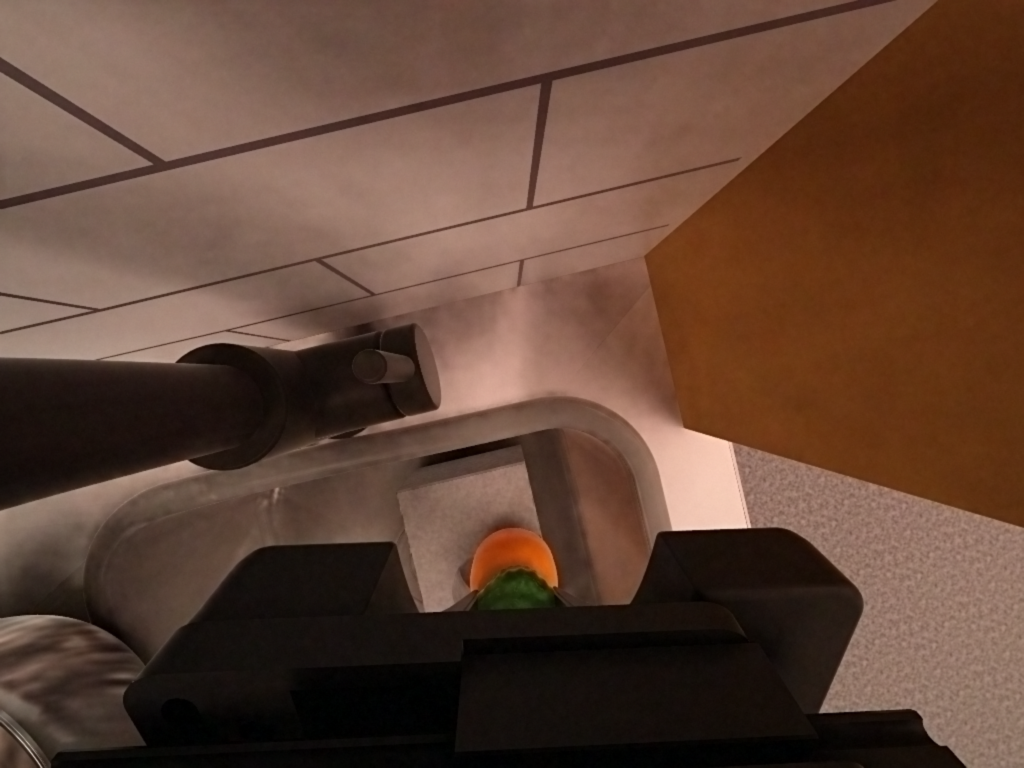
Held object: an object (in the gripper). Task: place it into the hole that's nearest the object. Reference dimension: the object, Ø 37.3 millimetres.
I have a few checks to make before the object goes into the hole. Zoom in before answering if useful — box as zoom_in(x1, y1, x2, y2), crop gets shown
zoom_in(380, 400, 660, 680)
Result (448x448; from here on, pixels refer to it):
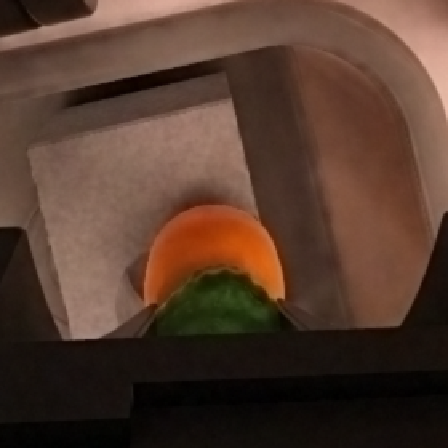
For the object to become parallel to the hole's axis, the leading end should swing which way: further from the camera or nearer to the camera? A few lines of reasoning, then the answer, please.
If it were straight, the object would be seen about 27° from end-on
It's seen about 23° from end-on
Its back end leans 27 - 23 = 4° nearer to the camera, so its leading end points further from the camera
Answer: nearer
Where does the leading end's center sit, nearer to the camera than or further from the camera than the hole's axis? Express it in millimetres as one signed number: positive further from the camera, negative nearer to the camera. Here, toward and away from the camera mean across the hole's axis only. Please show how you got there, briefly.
Leading end at (213, 268), hole at (178, 303)
Gap along the axis ≈ 10.1 mm
Pushed straight in, it lands at (212, 251)
Its miss has a component of 53.1 px nearer to the camera
Scale that way ≈ 3.27 px/mm
Offset = 53.1 / 3.27 = 16.2 mm
Answer: -16.2
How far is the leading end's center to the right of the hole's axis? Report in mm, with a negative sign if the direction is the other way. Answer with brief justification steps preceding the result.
Leading end at (213, 268), hole at (178, 303)
Gap along the axis ≈ 10.1 mm
Pushed straight in, it lands at (212, 251)
Its miss has a component of 33.4 px to the right
Scale that way ≈ 3.31 px/mm
Offset = 33.4 / 3.31 = 10.1 mm
Answer: 10.1
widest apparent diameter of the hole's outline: 126 px
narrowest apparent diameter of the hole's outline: 124 px
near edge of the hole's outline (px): (179, 240)
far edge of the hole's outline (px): (177, 366)
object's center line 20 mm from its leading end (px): (214, 303)
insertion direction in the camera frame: [-0.02, -0.02, 1.00]
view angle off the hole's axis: 30°
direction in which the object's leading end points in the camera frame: [-0.01, 0.05, 1.00]
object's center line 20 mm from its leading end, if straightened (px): (215, 309)
